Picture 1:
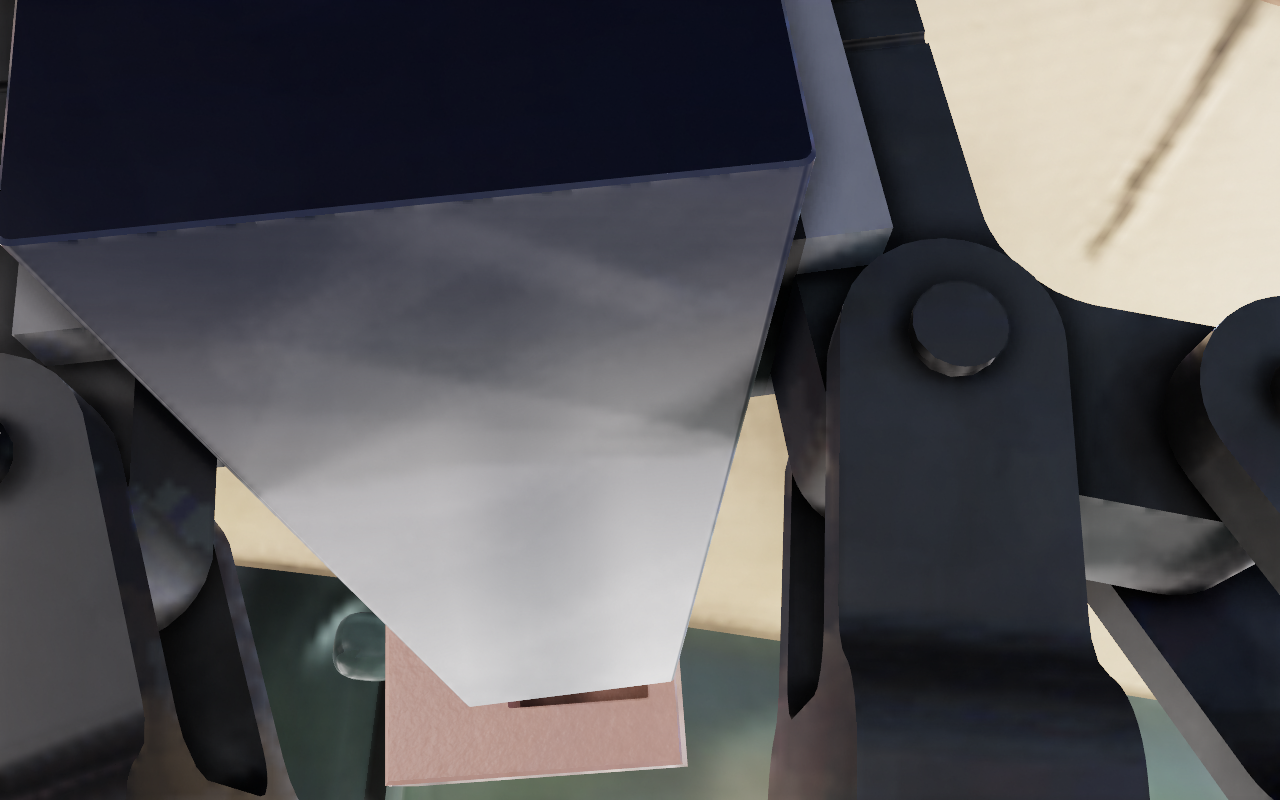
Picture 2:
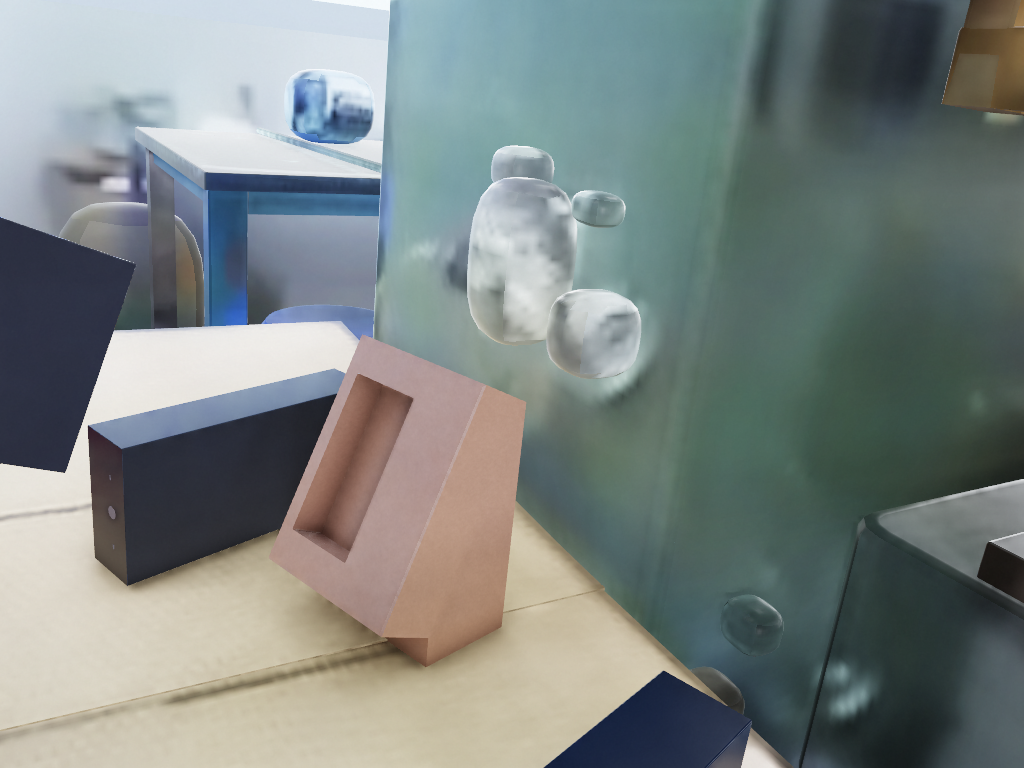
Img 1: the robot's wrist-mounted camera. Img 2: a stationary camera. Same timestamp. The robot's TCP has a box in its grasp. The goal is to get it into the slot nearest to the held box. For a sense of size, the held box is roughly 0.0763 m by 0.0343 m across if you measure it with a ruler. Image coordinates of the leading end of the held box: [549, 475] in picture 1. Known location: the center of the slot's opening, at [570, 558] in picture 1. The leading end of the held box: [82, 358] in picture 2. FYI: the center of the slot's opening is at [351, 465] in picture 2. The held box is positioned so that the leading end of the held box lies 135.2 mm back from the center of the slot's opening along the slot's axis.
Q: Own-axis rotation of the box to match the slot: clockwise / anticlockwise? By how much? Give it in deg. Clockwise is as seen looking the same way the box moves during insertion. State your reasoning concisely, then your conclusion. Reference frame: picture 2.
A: Across its leading end, its midline runs from [47, 459] to [116, 257]
Matched to the slot, that would run from [45, 457] to [119, 258]
So it's rolled about 3° anticlockwise
Answer: Clockwise, 3 deg
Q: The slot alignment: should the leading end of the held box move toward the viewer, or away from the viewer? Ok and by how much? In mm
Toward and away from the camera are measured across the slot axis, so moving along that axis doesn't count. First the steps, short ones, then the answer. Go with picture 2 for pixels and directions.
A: Picture 2: leading end at [82, 358], slot at [351, 465]
Picture 1: leading end at [549, 475], slot at [570, 558]
Let g be the gap along the axis, d the offset away from picture 2's camera, and s the offset downward in picture 2
s ≈ -14.0 mm
In picture 2 it looks 102.0 mm out along the axis: 0.69 g + 0.72 d + 0.02 s = 102.0
In picture 1 it looks 5.6 mm across the axis (right is positive): 0.92 d + 0.39 s = 5.6
Solving: g = 135.7 mm, d = 12.0 mm
Answer: Toward, 12.0 mm
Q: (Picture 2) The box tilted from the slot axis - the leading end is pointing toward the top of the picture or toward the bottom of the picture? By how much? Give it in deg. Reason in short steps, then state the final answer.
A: Leading end at [82, 358]
20 mm back along its center line: [24, 344]
If it were straight, that would be at [27, 343]
The difference has a component of 1.8 px toward the bottom of the picture
At about 2.95 px/mm, that's 1.8 / 2.95 = 0.6 mm
Its tail end leans asin(0.6 / 20) = 2° that way, so its leading end points toward the top of the picture
Answer: Up, 2 deg
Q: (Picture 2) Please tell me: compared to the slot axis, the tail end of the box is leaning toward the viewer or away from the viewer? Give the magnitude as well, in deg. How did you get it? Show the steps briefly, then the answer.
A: If it were straight, the box would be seen about 60° from end-on
It's seen about 66° from end-on
Its tail end leans 66 - 60 = 6° away from the viewer, so its leading end points toward the viewer
Answer: Away, 6 deg
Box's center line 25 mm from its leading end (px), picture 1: [539, 426]
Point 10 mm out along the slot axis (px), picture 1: [566, 552]
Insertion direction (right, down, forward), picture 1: [0.08, 0.32, 0.95]
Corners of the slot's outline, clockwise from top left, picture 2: [357, 373], [414, 398], [345, 563], [292, 529]
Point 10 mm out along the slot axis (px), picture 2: [336, 461]
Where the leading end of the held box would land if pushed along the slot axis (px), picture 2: [341, 432]
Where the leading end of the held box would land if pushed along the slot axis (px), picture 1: [622, 595]
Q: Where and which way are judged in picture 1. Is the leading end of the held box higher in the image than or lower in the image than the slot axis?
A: Lower
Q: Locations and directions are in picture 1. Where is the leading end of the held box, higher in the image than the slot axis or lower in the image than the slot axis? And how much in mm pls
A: Lower, 10.8 mm
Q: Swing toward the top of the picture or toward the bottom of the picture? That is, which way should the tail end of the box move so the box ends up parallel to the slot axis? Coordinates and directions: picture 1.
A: Down
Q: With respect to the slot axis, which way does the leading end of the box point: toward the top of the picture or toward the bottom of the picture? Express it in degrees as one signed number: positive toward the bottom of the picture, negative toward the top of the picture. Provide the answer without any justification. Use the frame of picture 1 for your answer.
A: 3
